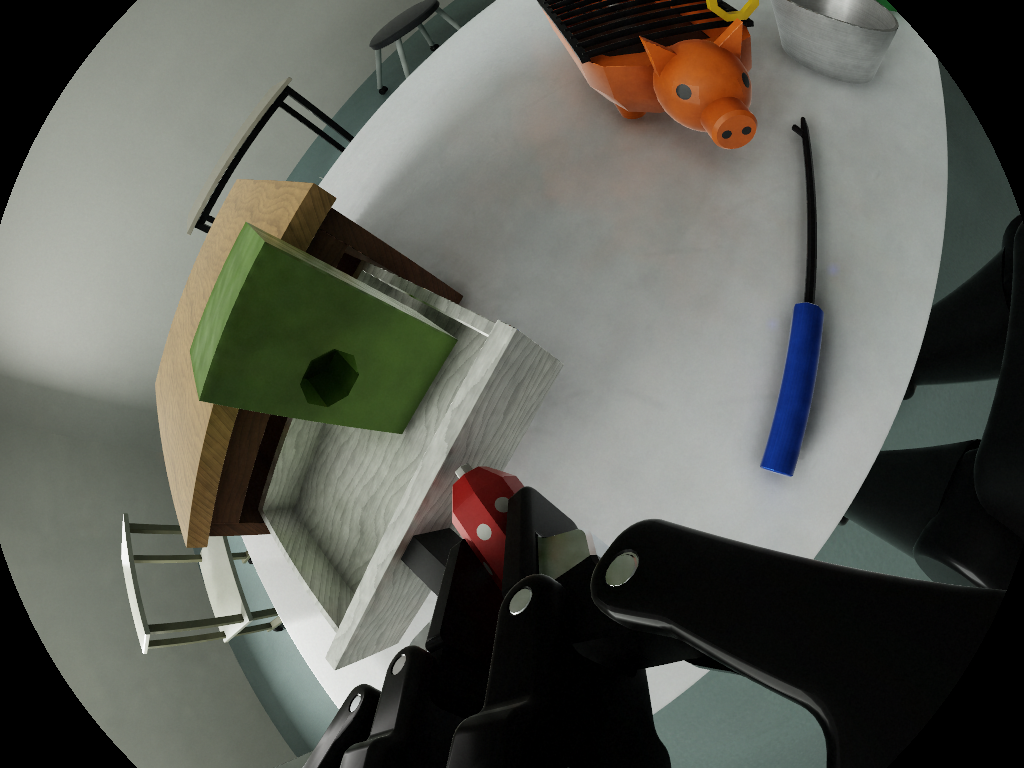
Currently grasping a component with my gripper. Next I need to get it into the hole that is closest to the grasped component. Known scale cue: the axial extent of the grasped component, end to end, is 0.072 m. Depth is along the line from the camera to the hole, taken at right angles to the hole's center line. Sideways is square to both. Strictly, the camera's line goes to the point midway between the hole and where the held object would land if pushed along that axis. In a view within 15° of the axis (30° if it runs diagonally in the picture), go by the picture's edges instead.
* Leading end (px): (462, 468)
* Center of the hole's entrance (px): (330, 379)
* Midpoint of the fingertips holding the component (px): (512, 536)
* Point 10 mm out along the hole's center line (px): (342, 393)
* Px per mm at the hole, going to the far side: 2.1
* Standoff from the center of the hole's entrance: 55.5 mm
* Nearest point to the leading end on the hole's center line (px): (418, 481)
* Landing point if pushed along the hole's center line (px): (370, 378)
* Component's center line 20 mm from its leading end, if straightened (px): (508, 510)
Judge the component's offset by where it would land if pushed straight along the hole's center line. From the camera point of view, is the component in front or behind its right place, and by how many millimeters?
Behind, 13.7 mm
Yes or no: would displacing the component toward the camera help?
Yes
